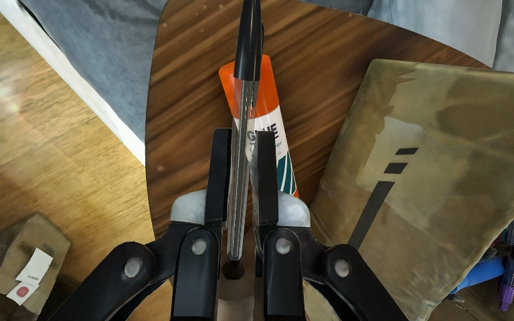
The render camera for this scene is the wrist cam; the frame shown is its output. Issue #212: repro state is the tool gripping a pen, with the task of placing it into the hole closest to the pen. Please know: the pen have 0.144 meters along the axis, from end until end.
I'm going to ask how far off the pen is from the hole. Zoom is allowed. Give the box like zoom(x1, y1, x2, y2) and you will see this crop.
zoom(190, 210, 290, 310)
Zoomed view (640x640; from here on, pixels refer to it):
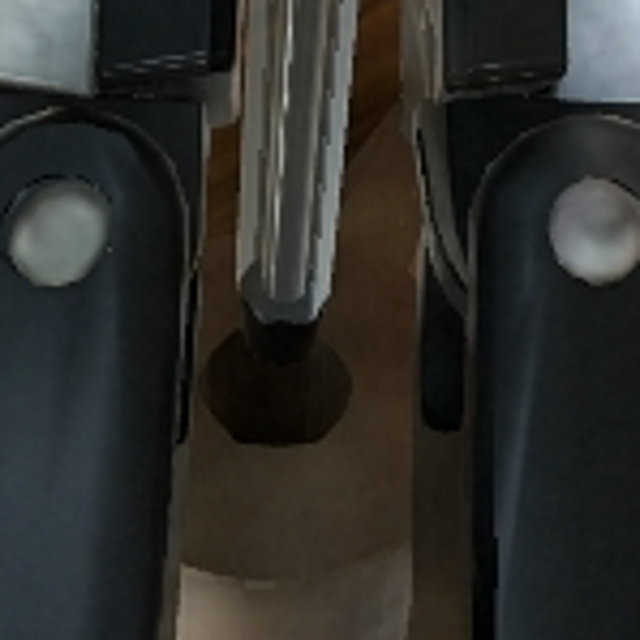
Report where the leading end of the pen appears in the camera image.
(279, 342)
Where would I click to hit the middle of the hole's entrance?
(275, 384)
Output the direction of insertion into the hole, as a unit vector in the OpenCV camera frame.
[-0.09, 0.89, 0.44]
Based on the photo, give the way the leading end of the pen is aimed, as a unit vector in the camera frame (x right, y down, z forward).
[-0.10, 0.83, 0.55]
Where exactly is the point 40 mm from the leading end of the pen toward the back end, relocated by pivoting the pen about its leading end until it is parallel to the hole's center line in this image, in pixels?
(300, 27)
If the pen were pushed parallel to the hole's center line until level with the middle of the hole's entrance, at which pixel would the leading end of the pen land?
(278, 350)
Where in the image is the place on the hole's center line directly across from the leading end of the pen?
(275, 376)
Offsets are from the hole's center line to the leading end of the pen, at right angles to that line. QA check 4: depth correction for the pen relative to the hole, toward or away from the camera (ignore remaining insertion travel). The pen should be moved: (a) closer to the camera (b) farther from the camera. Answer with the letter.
a
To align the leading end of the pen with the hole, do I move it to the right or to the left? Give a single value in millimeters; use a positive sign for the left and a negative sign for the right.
0.1
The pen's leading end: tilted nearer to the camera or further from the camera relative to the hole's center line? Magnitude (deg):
Further, 6.8°
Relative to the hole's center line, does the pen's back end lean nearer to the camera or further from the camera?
Nearer
